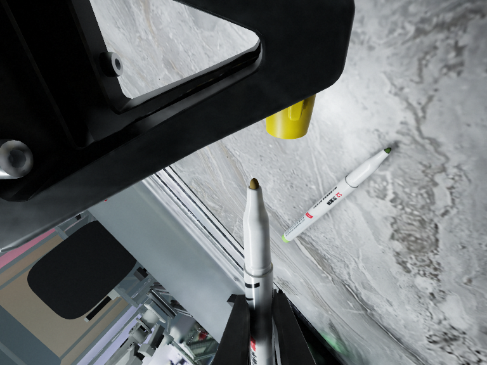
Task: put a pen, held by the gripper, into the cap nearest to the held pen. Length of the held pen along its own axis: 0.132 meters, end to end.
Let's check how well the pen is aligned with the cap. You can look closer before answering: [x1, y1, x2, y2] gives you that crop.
[160, 100, 340, 280]
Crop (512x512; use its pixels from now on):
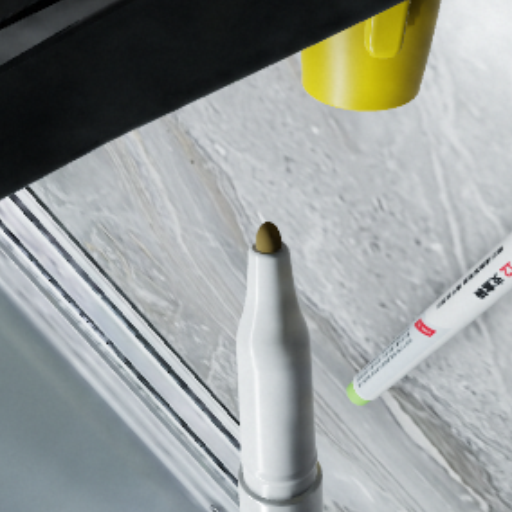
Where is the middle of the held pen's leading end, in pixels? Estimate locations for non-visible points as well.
(267, 222)
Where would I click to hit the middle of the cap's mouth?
(360, 83)
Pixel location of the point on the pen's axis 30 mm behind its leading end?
(278, 456)
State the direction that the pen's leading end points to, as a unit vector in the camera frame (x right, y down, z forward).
[-0.06, -0.90, -0.43]
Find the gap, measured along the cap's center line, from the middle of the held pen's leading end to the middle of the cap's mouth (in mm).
12.0 mm
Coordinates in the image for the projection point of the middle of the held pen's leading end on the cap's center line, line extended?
(348, 188)
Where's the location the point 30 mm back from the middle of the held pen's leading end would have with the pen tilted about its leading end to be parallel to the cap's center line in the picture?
(263, 410)
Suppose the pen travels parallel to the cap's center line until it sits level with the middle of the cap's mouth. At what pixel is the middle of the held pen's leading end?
(270, 113)
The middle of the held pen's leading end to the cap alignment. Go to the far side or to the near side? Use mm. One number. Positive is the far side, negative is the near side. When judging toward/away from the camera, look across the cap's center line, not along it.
6.5
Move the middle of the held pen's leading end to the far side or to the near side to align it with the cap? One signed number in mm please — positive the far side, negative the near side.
6.5
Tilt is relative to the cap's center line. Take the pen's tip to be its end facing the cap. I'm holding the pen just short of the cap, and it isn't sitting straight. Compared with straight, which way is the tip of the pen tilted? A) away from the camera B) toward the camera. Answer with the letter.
A
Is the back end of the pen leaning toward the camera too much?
Yes
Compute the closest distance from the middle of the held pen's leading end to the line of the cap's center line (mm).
10.2 mm
